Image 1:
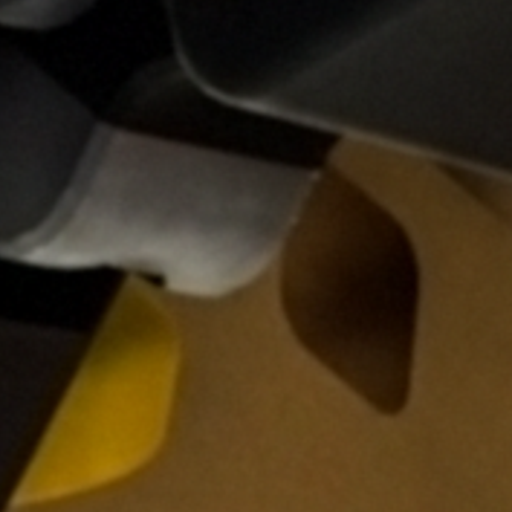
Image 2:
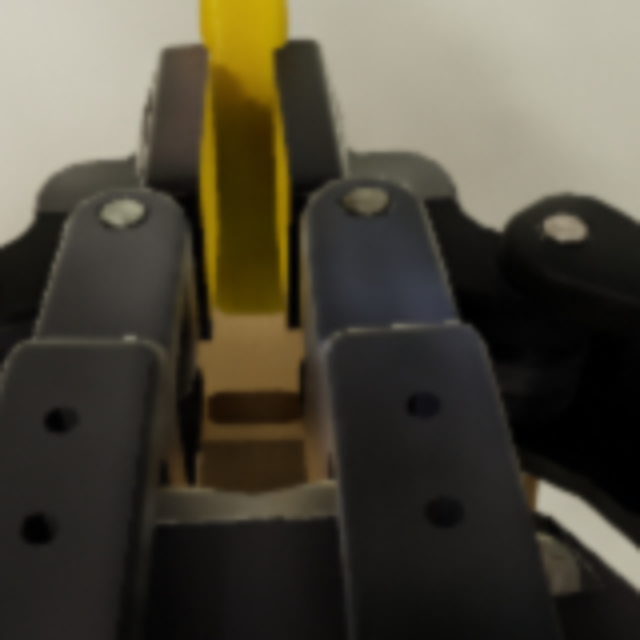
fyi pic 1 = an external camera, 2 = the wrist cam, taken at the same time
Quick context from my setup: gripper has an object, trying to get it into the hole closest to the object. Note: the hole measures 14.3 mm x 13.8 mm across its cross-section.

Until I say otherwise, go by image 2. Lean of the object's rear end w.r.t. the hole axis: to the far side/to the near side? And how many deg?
near side, 1 degree

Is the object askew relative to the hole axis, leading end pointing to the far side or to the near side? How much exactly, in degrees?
far side, 1 degree

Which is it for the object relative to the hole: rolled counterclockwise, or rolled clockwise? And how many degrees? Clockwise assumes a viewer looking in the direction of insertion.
clockwise, 6 degrees
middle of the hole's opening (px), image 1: [348, 283]
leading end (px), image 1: [136, 346]
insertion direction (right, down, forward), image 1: [0.78, -0.26, 0.57]
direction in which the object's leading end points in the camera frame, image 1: [0.77, -0.25, 0.59]
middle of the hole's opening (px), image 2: [254, 406]
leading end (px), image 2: [254, 308]
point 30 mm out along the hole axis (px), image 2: [251, 208]
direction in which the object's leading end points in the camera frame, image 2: [0.04, 0.98, 0.18]
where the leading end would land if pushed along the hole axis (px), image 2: [255, 406]
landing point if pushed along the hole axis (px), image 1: [347, 286]

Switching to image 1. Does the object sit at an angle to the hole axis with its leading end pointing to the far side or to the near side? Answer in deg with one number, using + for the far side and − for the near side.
2

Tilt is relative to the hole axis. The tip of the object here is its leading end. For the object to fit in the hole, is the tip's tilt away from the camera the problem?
Yes

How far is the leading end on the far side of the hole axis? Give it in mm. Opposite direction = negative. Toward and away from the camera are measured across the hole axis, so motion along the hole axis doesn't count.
0.3
